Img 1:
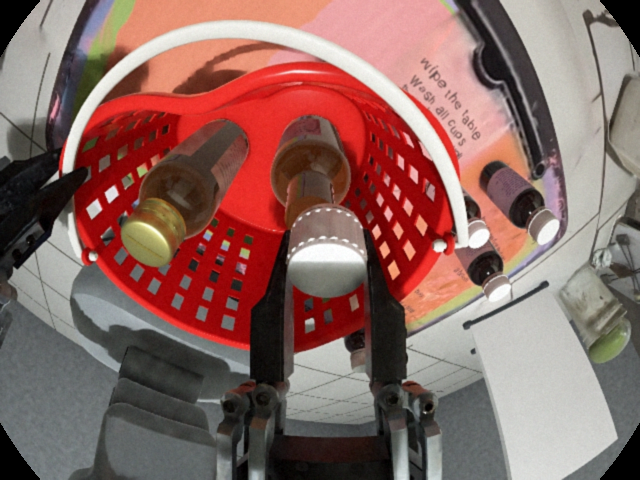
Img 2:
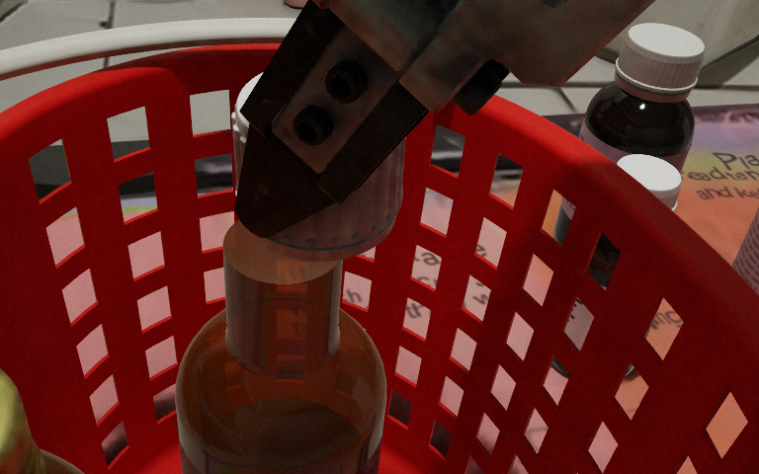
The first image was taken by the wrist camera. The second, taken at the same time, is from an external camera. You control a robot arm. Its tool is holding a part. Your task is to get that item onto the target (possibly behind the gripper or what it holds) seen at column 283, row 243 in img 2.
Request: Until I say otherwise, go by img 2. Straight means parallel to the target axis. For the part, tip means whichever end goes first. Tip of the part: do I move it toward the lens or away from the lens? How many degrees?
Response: Toward the lens, 3°

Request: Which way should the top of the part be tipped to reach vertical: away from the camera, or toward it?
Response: away

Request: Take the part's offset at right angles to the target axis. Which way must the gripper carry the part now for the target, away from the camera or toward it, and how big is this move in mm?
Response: Toward the camera, 4.1 mm.

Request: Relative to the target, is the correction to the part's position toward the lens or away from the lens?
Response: Toward the lens

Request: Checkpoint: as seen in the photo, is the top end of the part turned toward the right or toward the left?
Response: left

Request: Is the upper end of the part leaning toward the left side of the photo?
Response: Yes

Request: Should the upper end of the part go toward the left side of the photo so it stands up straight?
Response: No

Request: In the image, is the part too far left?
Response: No

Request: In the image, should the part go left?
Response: Yes

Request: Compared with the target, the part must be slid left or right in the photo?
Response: Left
